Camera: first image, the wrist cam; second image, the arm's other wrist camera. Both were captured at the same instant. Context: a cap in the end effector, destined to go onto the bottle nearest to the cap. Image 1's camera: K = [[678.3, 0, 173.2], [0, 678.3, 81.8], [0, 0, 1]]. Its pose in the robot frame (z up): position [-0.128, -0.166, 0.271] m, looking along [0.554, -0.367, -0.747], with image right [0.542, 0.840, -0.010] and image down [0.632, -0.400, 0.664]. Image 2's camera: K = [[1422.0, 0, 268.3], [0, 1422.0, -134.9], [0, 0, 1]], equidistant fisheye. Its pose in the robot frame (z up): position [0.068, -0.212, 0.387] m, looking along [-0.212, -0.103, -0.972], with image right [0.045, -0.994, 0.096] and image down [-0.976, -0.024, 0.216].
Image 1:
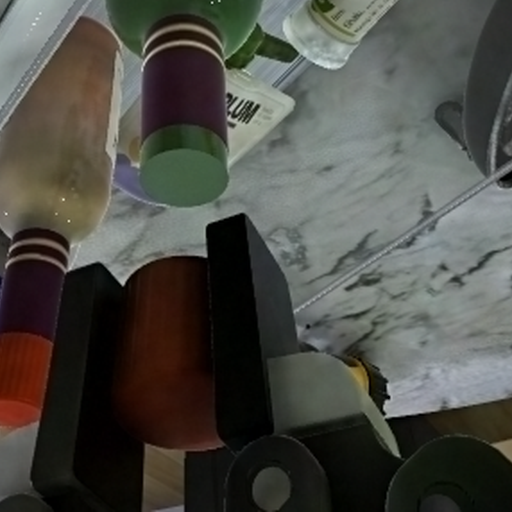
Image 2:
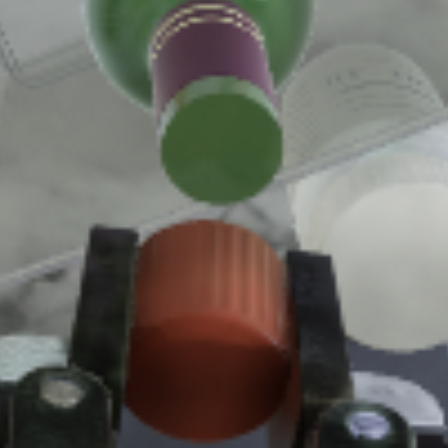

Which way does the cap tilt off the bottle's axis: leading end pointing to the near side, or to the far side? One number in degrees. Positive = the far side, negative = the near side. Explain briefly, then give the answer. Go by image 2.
Leading end at (204, 286)
20 mm back along its center line: (203, 373)
If it were straight, that would be at (213, 359)
The difference has a component of 14.1 px to the far side
At about 6.24 px/mm, that's 14.1 / 6.24 = 2.3 mm
Its back end leans asin(2.3 / 20) = 7° that way, so its leading end points to the near side
So: -7

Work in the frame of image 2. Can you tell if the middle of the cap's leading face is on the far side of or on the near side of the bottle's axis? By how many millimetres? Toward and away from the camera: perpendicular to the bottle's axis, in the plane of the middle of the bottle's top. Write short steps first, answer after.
Image 2: leading end at (204, 286), bottle at (222, 149)
Image 1: leading end at (186, 299), bottle at (184, 179)
Let g be the gap along the axis, d the offset away from image 2's camera, and s the offset to the right in image 2
s ≈ -5.5 mm
In image 2 it looks 19.3 mm out along the axis: 0.41 g + 0.91 d + 0.03 s = 19.3
In image 1 it looks 21.5 mm out along the axis: 0.76 g - 0.49 d + 0.42 s = 21.5
Solving: g = 35.0 mm, d = 5.6 mm
So: Far side, 5.6 mm

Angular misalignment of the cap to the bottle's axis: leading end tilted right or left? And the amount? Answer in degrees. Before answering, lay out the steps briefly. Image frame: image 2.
Leading end at (204, 286)
20 mm back along its center line: (203, 373)
If it were straight, that would be at (213, 359)
The difference has a component of 12.4 px left
At about 7.55 px/mm, that's 12.4 / 7.55 = 1.6 mm
Its back end leans asin(1.6 / 20) = 5° that way, so its leading end points right
So: Right, 5°
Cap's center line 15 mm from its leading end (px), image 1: (186, 374)
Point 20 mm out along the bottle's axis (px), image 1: (184, 254)
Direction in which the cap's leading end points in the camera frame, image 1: [0.02, -0.55, 0.83]
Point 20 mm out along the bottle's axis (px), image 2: (231, 202)
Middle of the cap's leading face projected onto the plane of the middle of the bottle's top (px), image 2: (193, 184)
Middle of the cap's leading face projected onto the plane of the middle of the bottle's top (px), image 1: (186, 156)

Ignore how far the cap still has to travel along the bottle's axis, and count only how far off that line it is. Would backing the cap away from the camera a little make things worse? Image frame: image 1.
No

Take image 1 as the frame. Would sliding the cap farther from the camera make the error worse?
No
